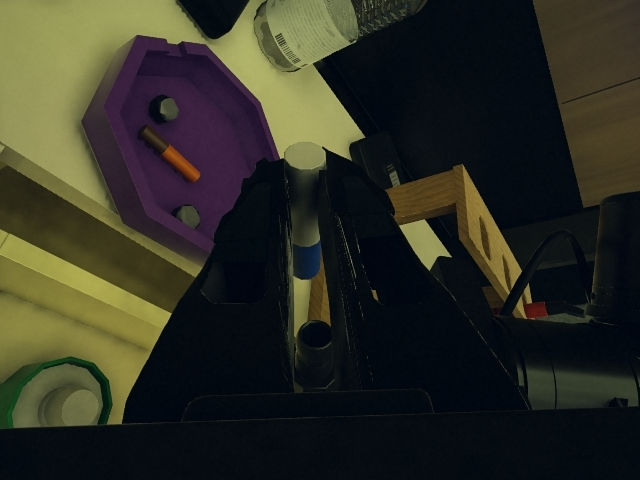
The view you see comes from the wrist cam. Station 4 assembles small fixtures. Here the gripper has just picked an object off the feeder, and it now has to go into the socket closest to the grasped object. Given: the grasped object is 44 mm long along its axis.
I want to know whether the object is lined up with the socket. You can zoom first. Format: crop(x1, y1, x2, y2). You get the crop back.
crop(210, 150, 440, 380)
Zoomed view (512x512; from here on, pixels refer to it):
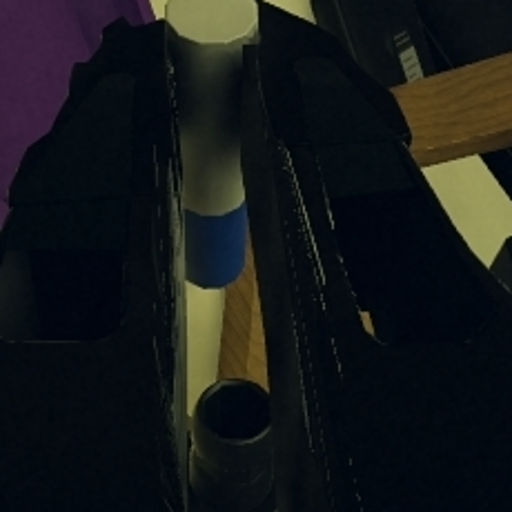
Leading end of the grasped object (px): (210, 264)
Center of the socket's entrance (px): (235, 409)
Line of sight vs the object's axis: 33 deg
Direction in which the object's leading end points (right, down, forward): [-0.03, 0.59, 0.80]
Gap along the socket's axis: 34.9 mm
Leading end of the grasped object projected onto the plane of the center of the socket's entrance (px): (206, 420)
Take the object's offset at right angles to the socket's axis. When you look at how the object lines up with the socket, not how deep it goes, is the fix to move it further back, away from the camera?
Yes
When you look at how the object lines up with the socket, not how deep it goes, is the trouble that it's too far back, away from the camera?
No
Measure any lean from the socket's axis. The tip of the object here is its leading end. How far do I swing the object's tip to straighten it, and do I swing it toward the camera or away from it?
11°, toward the camera
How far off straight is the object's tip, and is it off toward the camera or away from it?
11°, away from the camera
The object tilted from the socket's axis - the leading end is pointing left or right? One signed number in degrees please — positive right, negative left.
1
